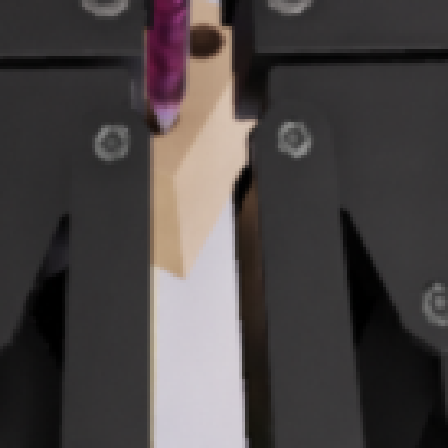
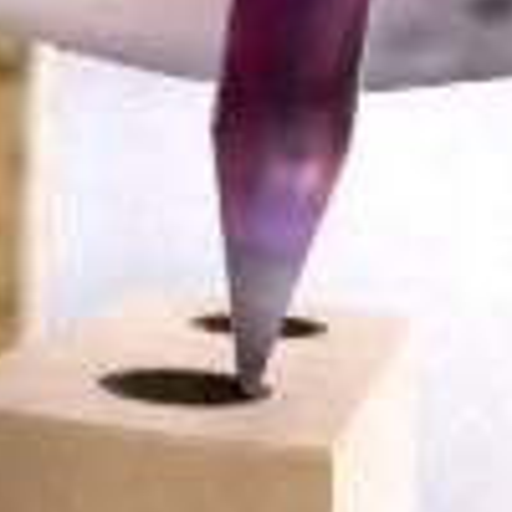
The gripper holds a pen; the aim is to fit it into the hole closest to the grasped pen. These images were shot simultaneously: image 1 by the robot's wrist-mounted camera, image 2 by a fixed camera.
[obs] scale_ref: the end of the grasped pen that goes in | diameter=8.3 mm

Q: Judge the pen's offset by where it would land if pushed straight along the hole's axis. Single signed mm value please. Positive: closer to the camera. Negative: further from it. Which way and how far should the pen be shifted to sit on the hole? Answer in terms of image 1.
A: -5
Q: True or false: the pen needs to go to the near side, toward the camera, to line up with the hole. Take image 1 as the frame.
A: False
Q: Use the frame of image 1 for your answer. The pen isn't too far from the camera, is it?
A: No, it isn't.
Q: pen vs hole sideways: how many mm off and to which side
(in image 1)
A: 2 mm, right
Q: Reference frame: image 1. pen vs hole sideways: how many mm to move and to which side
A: 2 mm, left
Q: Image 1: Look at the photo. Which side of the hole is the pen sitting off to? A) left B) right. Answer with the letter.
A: B
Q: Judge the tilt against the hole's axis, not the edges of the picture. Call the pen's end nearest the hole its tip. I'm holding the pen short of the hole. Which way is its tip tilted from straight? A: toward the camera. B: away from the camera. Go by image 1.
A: B
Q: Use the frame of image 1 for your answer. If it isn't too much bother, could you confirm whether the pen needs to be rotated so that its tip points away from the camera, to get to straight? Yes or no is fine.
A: No
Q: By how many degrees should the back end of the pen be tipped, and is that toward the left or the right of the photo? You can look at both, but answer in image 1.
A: 5°, toward the left.
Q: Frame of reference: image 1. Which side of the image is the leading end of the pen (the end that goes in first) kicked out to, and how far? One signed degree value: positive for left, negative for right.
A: 5°
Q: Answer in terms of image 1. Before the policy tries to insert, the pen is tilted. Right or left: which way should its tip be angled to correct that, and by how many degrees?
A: Right, 5 degrees
